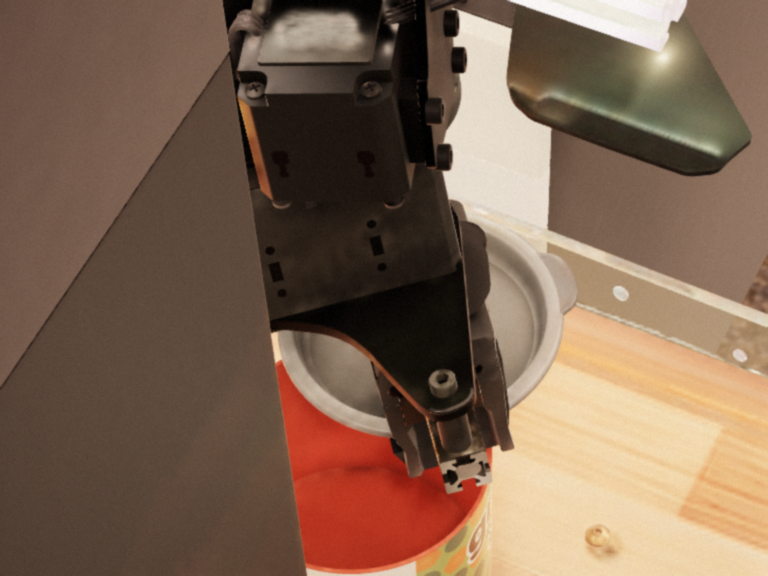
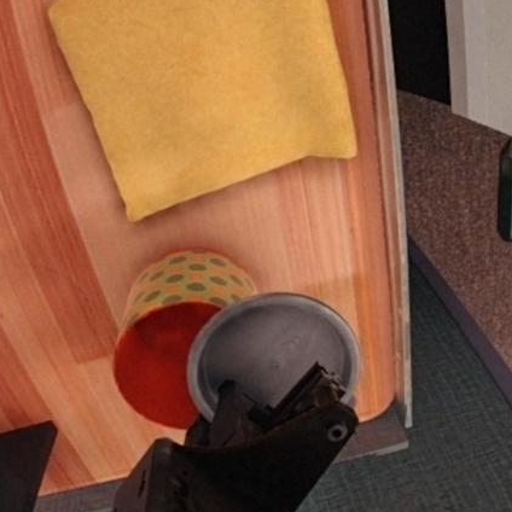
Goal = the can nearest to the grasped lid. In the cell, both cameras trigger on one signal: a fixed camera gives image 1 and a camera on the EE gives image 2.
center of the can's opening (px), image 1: (353, 454)
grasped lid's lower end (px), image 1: (421, 335)
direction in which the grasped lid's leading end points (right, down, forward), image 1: [0.08, 0.62, 0.78]
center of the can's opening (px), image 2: (191, 372)
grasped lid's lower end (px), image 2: (273, 365)
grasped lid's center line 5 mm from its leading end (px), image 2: (275, 372)
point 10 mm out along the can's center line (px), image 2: (191, 388)
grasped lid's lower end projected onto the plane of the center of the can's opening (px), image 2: (271, 356)
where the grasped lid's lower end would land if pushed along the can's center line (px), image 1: (422, 351)

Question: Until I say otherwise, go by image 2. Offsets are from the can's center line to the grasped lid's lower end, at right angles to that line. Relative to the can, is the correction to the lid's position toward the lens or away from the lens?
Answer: Away from the lens

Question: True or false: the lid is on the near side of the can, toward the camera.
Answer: True

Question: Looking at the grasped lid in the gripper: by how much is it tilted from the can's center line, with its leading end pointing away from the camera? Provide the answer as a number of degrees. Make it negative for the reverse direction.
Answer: 4.0

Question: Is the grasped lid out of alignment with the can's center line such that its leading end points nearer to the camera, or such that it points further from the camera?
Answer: further

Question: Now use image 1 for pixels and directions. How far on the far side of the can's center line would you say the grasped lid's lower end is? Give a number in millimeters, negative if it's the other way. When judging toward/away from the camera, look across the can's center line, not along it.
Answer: 28.1

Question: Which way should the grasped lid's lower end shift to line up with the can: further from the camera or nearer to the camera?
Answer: nearer

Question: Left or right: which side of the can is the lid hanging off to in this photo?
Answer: right

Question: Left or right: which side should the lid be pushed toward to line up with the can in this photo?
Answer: left
